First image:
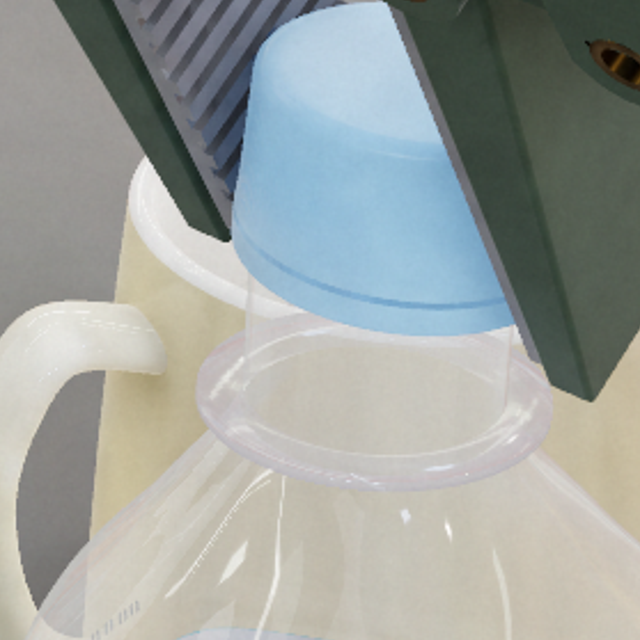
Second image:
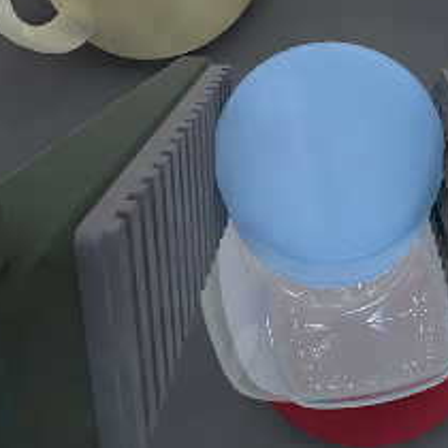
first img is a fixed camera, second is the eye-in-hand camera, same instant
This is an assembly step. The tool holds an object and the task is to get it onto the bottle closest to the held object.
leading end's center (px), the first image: (399,251)
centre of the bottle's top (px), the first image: (375,388)
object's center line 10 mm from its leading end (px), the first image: (412,157)
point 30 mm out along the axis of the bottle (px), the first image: (394,100)
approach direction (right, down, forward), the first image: [-0.04, 0.89, 0.46]
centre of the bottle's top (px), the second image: (332,223)
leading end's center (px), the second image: (329,189)
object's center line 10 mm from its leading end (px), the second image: (329,168)
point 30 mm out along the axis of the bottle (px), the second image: (316,168)
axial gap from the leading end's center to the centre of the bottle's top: 13.9 mm
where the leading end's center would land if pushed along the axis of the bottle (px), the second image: (335,212)
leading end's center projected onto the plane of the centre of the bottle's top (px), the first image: (390,383)
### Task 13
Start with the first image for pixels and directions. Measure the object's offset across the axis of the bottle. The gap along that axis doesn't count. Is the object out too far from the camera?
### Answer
Yes
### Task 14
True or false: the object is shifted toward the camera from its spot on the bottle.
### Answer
False
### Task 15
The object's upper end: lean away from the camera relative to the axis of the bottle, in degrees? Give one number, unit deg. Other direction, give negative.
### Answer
-2
